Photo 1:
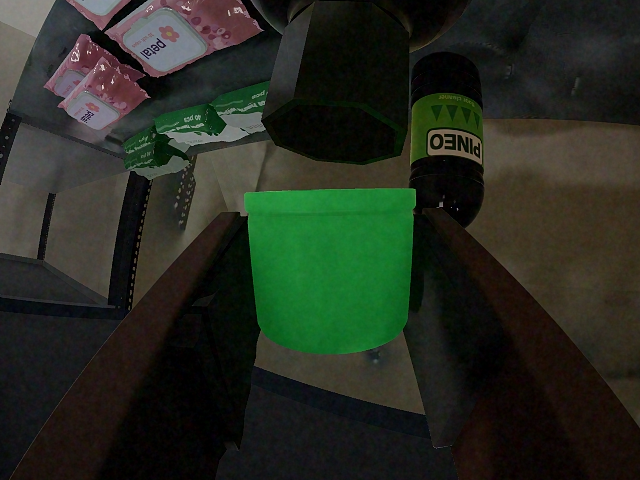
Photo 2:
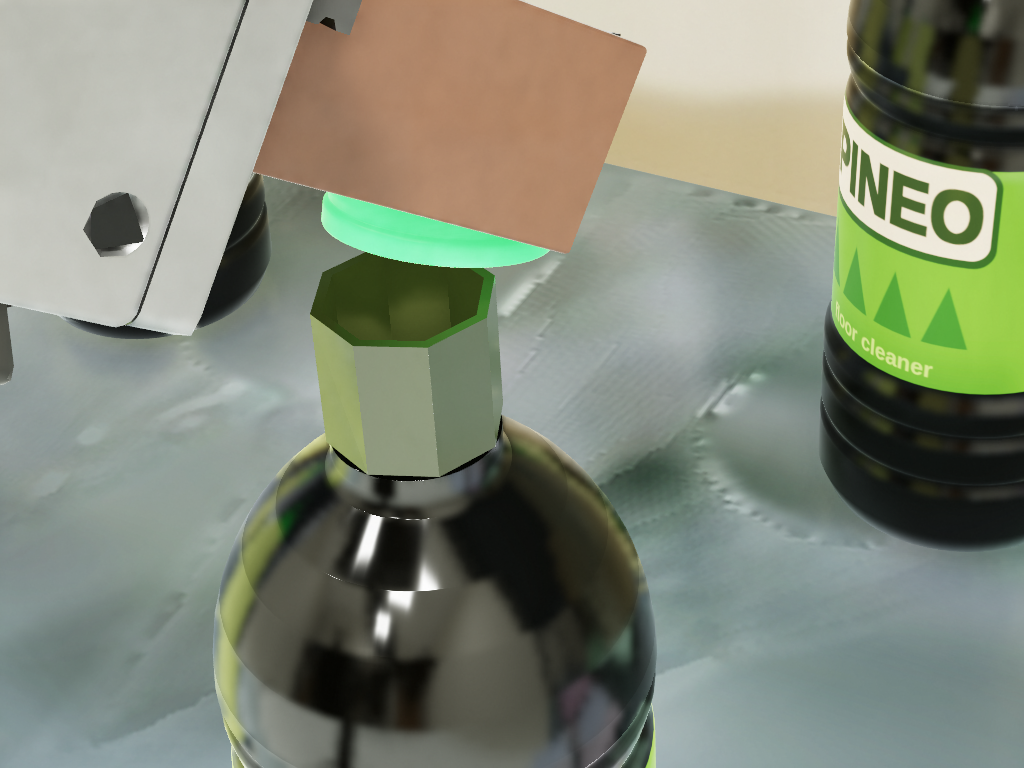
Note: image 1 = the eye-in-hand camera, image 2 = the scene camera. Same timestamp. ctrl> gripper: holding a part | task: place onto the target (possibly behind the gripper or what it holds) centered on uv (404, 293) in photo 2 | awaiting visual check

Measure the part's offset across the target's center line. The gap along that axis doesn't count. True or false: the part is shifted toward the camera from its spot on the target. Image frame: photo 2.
False
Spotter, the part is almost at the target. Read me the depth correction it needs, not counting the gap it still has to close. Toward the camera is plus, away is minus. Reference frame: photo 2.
+2.9 mm
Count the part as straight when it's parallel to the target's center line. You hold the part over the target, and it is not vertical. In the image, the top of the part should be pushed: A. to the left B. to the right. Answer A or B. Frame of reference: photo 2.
A
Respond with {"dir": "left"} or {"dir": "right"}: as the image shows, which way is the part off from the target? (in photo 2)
{"dir": "right"}
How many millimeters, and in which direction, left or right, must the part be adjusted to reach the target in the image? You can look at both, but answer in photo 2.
5.0 mm, left
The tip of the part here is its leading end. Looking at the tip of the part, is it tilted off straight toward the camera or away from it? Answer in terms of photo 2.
Toward
